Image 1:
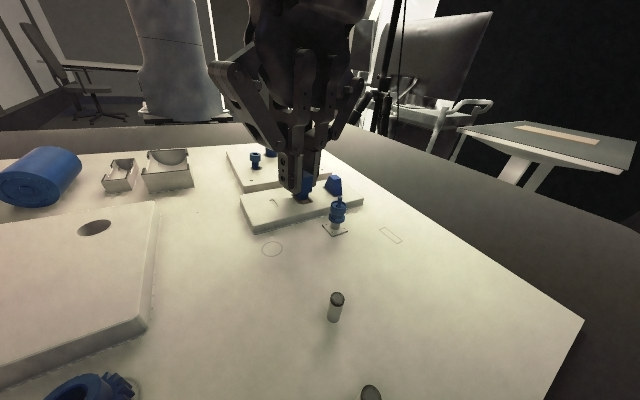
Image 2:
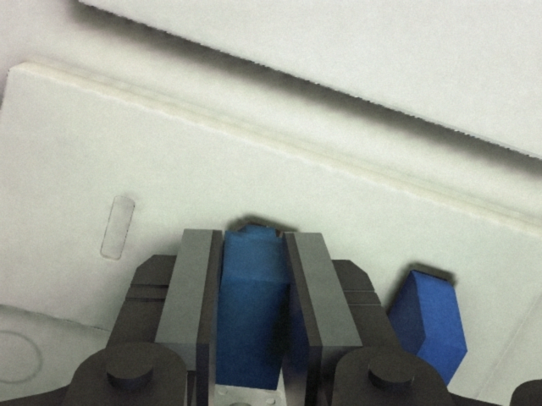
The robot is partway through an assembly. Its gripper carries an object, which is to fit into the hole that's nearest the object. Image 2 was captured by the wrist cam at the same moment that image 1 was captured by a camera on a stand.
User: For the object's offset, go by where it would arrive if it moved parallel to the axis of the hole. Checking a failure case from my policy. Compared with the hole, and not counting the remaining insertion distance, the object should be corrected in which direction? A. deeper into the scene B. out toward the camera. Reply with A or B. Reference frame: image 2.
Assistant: A
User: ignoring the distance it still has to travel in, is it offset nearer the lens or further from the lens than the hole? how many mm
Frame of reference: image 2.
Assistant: nearer the lens, 1.8 mm
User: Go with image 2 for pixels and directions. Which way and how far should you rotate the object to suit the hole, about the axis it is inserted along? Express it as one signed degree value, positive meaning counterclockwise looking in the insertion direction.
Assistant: -10°
